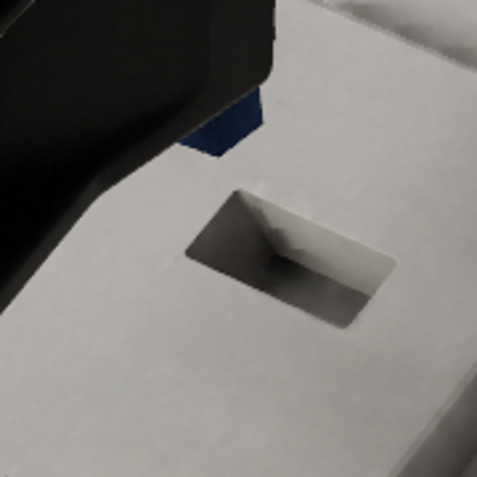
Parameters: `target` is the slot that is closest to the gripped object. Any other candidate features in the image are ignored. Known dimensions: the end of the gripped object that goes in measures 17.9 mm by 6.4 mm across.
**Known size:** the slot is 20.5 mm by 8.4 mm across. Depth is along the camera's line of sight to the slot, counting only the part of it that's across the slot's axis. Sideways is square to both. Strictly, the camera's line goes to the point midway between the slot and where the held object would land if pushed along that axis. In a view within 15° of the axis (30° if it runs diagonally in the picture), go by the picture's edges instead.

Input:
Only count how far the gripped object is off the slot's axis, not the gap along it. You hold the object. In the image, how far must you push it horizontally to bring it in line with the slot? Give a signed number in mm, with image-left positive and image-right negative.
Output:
-3 mm

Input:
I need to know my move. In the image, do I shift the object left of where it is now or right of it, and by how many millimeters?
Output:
Right of it, 3 mm

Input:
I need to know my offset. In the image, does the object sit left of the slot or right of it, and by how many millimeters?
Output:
Left of it, 3 mm

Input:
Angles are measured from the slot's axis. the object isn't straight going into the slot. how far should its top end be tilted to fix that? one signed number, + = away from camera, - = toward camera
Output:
-11°

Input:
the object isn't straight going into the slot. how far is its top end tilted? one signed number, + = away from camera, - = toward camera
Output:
+11°

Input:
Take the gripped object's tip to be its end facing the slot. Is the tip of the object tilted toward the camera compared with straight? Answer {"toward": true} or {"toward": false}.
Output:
{"toward": true}

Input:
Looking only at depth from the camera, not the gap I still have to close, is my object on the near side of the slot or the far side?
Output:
It's on the near side.

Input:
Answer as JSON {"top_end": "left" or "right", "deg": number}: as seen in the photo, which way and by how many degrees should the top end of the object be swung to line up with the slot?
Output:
{"top_end": "left", "deg": 18}

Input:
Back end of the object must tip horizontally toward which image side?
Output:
Left

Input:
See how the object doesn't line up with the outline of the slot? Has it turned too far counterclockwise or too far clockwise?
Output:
counterclockwise
